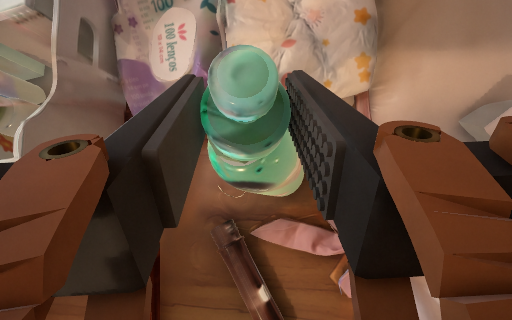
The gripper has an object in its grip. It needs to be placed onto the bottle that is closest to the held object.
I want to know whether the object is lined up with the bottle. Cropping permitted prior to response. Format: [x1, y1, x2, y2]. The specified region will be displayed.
[120, 10, 340, 230]
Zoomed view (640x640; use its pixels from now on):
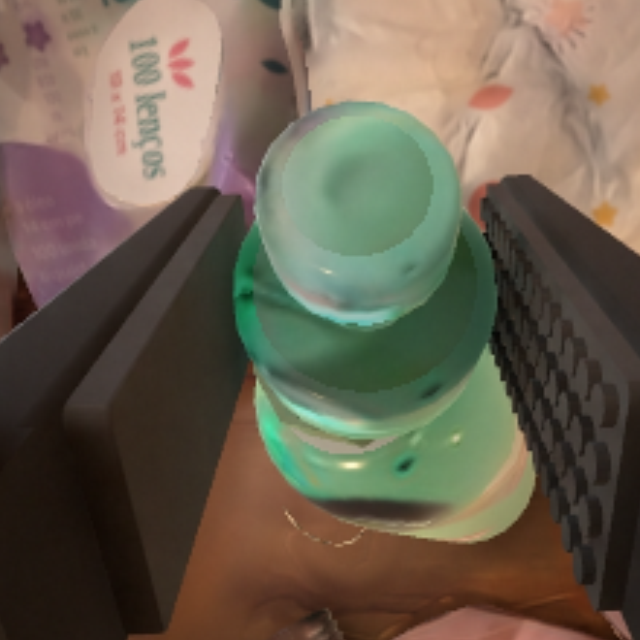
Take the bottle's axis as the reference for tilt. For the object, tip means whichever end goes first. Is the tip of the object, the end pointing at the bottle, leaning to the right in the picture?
No
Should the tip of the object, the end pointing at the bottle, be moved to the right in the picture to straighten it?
Yes
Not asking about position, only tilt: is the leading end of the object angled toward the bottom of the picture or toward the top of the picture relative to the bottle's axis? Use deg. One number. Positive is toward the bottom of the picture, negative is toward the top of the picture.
0
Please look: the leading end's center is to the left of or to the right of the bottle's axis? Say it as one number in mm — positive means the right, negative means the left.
11
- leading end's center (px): (368, 327)
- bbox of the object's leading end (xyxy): [253, 220, 481, 439]
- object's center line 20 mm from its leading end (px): (364, 276)
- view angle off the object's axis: 18°
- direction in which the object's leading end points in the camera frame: [-0.01, 0.16, 0.99]
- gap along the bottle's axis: 15 mm
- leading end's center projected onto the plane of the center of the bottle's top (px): (391, 353)
